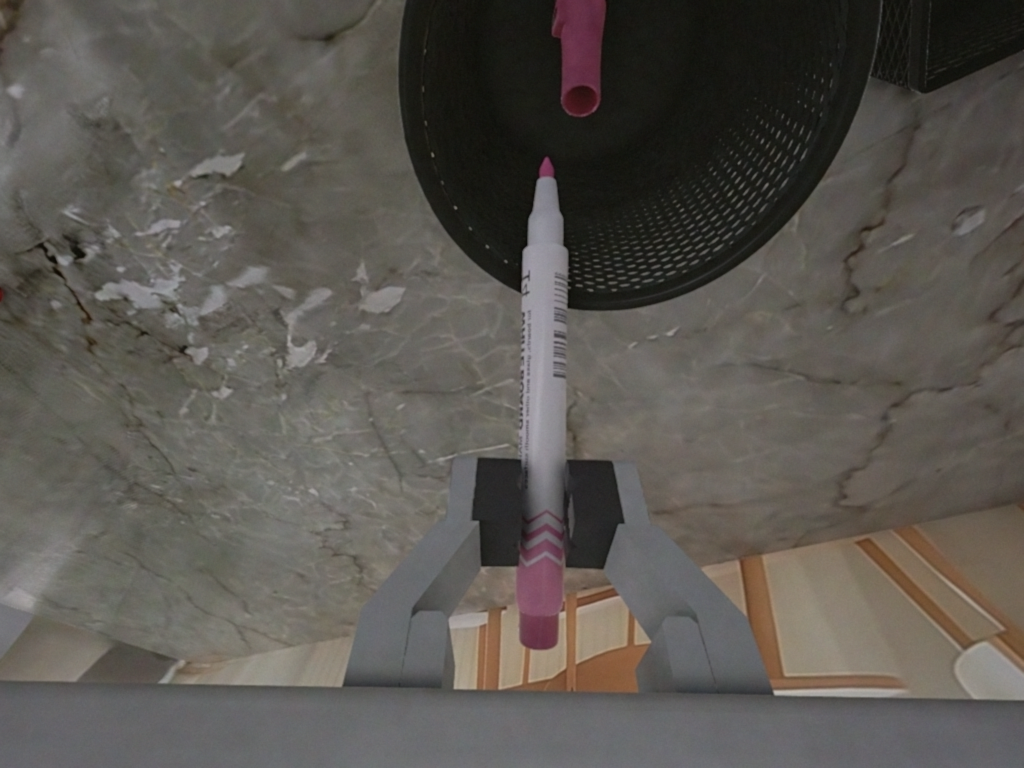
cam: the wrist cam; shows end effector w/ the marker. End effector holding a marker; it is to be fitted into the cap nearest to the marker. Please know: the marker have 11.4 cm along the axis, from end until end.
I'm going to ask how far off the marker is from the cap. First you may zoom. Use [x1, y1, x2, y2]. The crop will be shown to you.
[380, 0, 690, 310]
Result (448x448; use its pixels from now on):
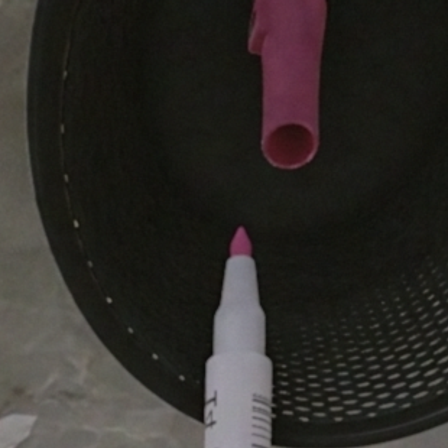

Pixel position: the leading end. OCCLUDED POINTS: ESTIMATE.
(241, 228)

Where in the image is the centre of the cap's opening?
(290, 145)

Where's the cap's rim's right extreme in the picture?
(314, 144)

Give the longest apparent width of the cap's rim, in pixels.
49

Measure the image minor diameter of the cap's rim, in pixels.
42

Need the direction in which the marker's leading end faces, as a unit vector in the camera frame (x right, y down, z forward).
[0.02, -0.99, 0.11]

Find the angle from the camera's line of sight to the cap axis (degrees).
41

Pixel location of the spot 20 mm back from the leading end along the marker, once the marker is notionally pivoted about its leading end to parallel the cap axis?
(237, 327)

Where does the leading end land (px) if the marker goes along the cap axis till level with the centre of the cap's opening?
(246, 108)

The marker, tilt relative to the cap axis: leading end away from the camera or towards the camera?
Towards

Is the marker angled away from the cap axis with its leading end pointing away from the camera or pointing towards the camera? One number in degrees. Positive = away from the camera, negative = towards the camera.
-11

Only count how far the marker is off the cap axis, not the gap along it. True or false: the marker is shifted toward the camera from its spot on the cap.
True

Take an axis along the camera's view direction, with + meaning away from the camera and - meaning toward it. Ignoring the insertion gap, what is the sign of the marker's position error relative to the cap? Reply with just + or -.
-

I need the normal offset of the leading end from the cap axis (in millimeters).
11.6

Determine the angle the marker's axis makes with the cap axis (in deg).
11
